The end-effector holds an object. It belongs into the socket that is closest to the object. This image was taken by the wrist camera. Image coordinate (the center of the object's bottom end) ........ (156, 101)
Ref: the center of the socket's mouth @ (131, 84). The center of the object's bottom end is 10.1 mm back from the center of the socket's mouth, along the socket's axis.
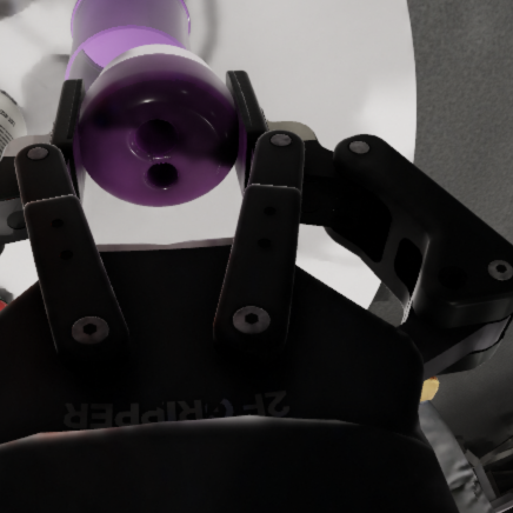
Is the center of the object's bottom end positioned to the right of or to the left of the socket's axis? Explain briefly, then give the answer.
Leading end at (156, 101), socket at (131, 84)
Gap along the axis ≈ 10.1 mm
Pushed straight in, it lands at (155, 84)
Its miss has a component of 23.6 px right
Scale that way ≈ 3.08 px/mm
Offset = 23.6 / 3.08 = 7.7 mm
So: Right
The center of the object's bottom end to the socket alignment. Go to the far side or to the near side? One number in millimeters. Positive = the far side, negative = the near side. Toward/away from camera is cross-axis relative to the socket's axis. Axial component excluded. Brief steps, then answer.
Leading end at (156, 101), socket at (131, 84)
Gap along the axis ≈ 10.1 mm
Pushed straight in, it lands at (155, 84)
Its miss has a component of 1.0 px to the far side
Scale that way ≈ 2.57 px/mm
Offset = 1.0 / 2.57 = 0.4 mm
So: -0.4
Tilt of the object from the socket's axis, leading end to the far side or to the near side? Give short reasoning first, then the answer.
If it were straight, the object would be seen about 35° from end-on
It's seen about 31° from end-on
Its rear end leans 35 - 31 = 4° to the near side, so its leading end points to the far side
So: Far side
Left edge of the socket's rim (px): (68, 87)
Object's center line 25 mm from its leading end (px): (159, 148)
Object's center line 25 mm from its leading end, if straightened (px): (161, 153)
